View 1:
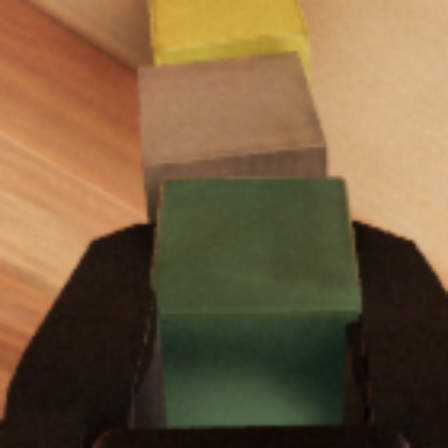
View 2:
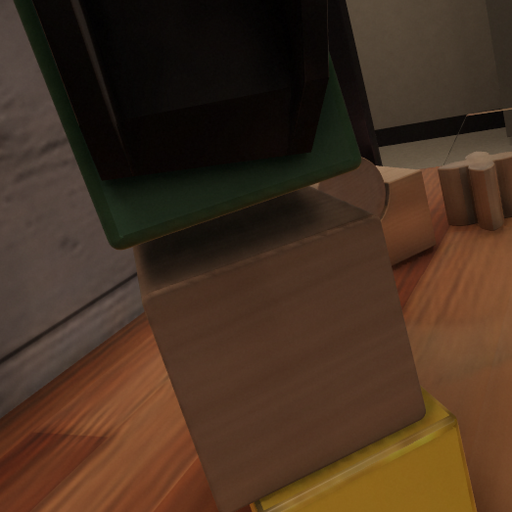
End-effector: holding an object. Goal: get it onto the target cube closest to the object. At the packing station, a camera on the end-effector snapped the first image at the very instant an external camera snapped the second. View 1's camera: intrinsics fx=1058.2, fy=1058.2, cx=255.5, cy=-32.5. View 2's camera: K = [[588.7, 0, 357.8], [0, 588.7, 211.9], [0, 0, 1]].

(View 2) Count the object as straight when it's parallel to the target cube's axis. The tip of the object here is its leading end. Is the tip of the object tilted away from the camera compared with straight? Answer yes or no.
no
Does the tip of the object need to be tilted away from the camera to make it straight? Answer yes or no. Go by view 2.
yes
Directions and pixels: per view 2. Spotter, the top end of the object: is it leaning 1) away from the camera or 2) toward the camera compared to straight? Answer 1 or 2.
1
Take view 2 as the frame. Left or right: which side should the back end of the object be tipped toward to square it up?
Right
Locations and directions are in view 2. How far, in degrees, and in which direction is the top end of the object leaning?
2° to the left
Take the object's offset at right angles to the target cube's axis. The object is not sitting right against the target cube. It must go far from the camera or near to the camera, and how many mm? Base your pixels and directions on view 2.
Far from the camera, by 2 mm.
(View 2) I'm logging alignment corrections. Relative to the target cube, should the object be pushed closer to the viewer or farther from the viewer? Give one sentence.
It should be pushed farther from the viewer.
